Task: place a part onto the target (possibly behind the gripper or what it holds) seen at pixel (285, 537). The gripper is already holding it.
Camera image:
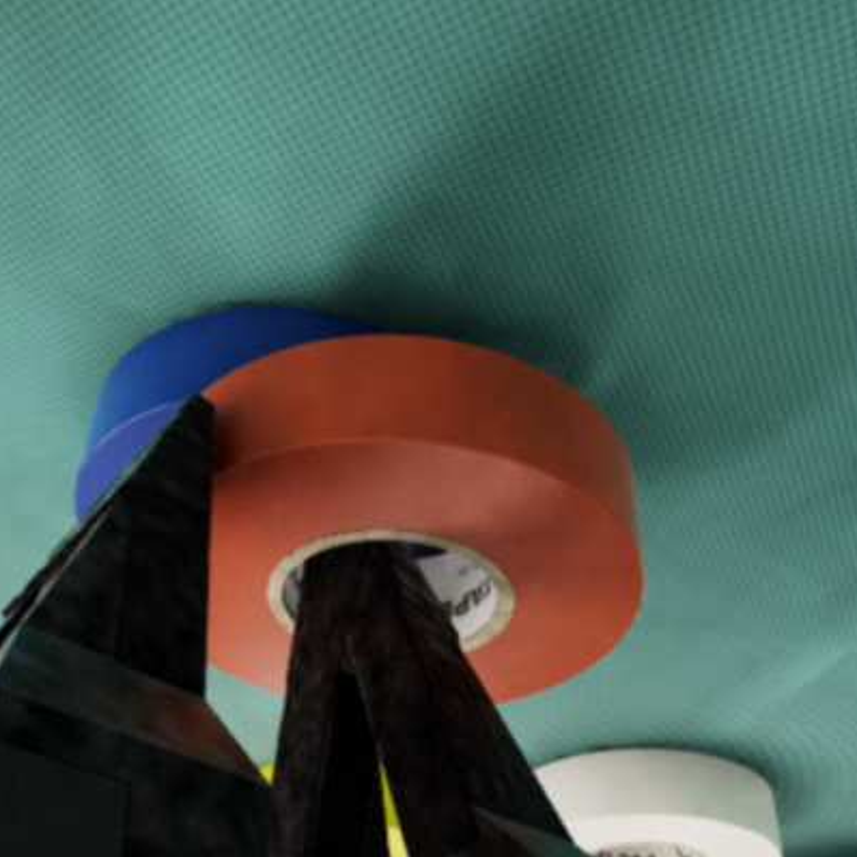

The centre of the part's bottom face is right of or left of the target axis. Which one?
Right
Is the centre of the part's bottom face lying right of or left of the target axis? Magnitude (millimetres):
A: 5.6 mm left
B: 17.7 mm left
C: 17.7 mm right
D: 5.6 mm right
C
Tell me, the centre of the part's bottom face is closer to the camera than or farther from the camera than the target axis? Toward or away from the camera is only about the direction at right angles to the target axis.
Closer
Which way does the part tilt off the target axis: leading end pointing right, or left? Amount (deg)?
1 degree left
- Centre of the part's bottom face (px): (395, 503)
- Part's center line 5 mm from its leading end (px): (393, 528)
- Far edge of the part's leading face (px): (375, 623)
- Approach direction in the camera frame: [0.06, -0.82, 0.57]
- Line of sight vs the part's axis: 53 degrees
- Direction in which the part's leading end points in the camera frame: [0.05, -0.82, 0.57]
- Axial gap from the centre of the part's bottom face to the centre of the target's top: 2.4 mm
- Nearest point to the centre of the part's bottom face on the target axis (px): (283, 549)
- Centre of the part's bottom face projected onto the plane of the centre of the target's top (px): (395, 491)
